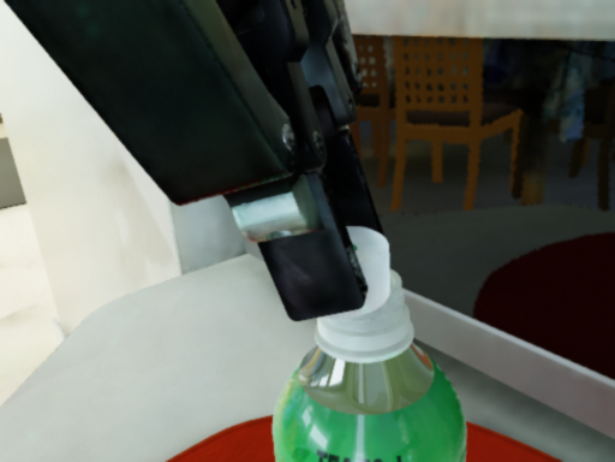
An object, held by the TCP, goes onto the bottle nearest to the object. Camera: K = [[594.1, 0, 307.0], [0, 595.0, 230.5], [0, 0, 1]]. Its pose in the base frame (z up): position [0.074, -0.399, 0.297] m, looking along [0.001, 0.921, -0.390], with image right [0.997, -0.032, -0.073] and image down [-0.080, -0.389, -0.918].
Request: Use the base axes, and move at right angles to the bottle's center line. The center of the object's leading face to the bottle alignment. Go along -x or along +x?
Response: +x

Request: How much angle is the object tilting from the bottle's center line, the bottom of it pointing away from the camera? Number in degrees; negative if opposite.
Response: 0.0

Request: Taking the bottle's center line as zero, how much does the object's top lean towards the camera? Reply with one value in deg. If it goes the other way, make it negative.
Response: 0.0

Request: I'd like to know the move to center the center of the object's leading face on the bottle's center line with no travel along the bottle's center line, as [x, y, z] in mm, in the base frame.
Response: [8.5, 13.4, 0.0]

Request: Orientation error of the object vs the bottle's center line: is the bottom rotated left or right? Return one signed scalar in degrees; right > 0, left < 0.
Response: -1.0

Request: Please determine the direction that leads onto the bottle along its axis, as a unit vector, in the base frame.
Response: [0.00, 0.00, -1.00]

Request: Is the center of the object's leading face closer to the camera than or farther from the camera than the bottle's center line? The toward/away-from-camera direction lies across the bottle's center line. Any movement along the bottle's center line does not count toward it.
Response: closer

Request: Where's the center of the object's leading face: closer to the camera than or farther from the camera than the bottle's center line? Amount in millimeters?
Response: closer, 14.0 mm

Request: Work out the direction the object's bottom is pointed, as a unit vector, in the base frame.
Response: [-0.02, 0.00, -1.00]
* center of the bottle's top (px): [361, 280]
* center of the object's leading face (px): [338, 293]
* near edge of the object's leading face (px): [338, 320]
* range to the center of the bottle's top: 19.1 cm
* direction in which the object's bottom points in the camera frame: [0.06, 0.92, 0.39]
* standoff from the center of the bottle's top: 3.6 mm
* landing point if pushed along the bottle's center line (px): [338, 303]
